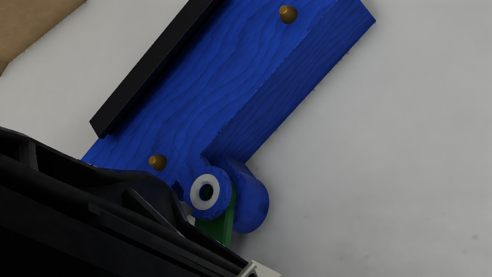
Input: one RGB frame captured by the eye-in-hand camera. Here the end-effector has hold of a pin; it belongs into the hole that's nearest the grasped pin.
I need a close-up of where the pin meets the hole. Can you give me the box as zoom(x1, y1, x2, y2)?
zoom(140, 140, 250, 250)
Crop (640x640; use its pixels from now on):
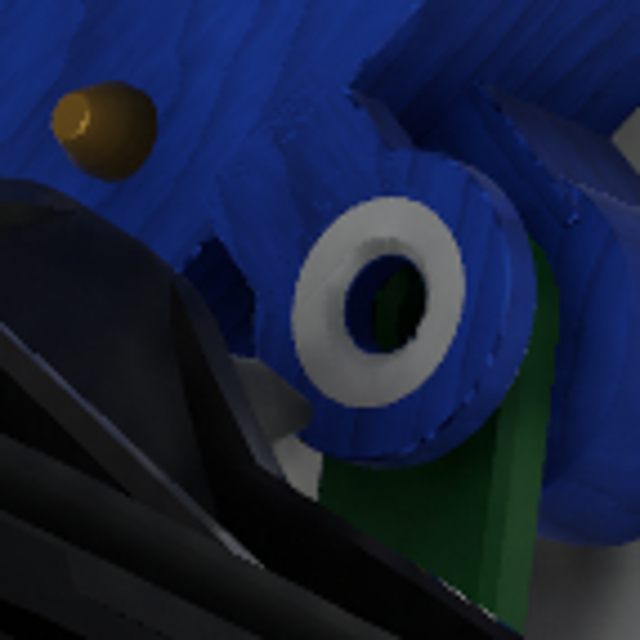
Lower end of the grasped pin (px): (300, 413)
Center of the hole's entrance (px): (376, 301)
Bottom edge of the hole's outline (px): (359, 357)
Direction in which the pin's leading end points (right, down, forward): [0.51, 0.19, 0.84]
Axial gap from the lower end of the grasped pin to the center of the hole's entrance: 3 mm
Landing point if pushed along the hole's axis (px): (323, 420)
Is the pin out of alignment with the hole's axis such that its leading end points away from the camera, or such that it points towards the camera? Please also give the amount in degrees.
Away, 4°
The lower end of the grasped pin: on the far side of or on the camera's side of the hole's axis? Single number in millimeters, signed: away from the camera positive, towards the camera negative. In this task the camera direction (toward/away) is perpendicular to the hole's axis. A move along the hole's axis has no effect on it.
2
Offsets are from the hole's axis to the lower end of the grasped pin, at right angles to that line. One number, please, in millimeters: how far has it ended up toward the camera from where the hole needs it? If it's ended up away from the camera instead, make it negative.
-2 mm
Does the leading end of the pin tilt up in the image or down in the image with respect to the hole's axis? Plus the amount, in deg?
Up, 5°
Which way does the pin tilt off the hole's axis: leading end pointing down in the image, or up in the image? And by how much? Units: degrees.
Up, 5°
